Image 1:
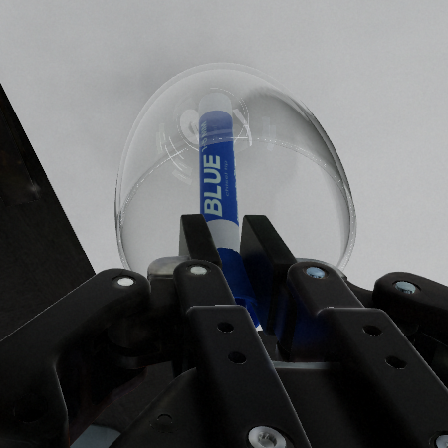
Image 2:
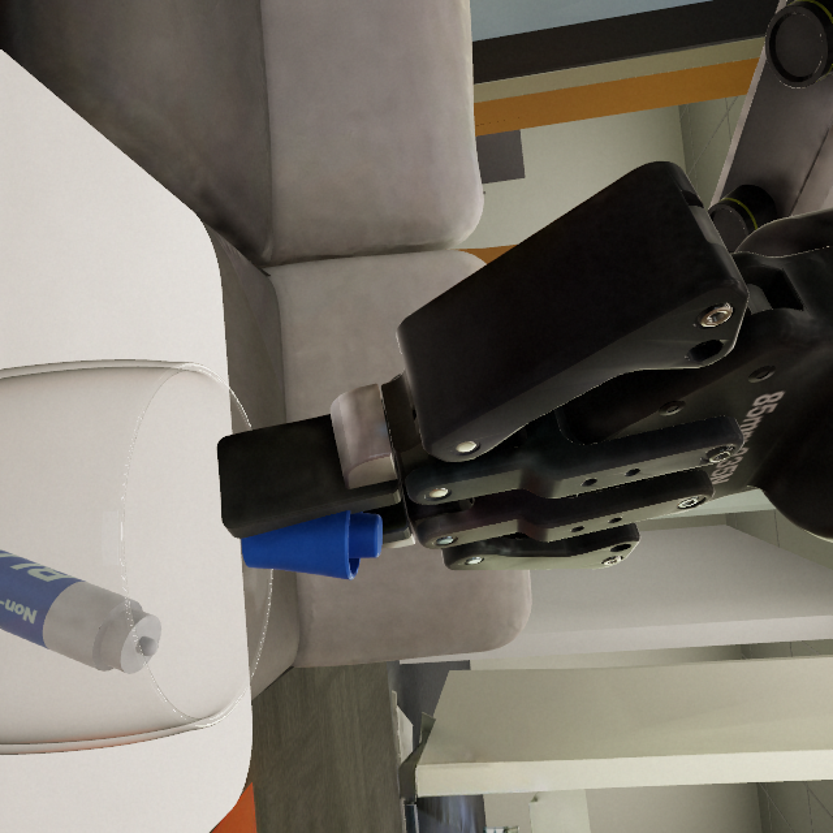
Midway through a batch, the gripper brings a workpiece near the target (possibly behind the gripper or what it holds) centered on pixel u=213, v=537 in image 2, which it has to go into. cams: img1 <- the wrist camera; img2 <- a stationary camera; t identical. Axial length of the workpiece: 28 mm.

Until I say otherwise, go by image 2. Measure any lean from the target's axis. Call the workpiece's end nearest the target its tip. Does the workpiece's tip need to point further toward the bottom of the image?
Yes

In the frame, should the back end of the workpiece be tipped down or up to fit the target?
up

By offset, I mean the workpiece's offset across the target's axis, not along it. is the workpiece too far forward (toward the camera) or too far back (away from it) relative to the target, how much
too far forward, 5.2 mm

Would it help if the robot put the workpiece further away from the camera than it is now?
Yes

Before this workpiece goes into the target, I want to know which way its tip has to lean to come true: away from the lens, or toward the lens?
Away from the lens
